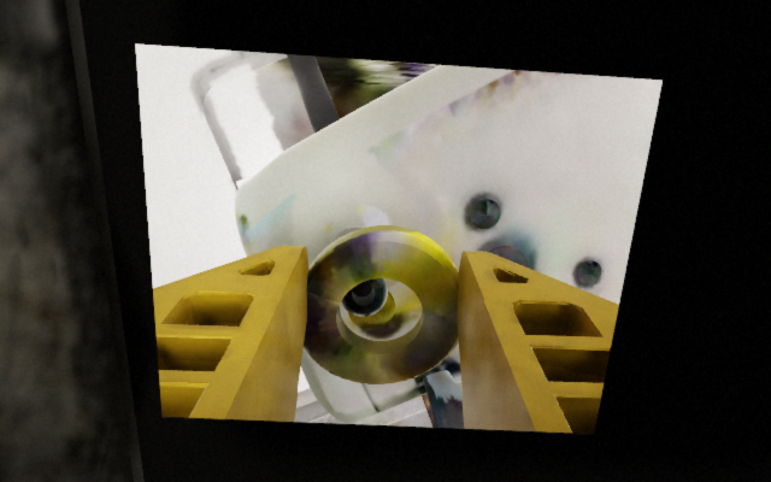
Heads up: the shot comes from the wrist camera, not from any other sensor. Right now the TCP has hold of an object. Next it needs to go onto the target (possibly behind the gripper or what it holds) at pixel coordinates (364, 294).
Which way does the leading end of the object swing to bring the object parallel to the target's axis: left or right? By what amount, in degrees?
9° left
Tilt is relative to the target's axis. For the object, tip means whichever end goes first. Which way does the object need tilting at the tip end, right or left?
Left
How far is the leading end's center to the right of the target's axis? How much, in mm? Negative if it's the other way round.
2.6
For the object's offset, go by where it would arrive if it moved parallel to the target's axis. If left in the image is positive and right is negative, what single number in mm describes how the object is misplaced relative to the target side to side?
-2.6 mm
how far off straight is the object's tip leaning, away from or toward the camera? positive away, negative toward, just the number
-7°
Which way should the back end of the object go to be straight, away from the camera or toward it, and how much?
Toward the camera, 7 degrees.
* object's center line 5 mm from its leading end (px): [378, 315]
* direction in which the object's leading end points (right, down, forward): [0.01, -0.39, 0.92]
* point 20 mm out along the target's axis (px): [372, 329]
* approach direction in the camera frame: [-0.11, -0.25, 0.96]
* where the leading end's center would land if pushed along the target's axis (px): [375, 291]
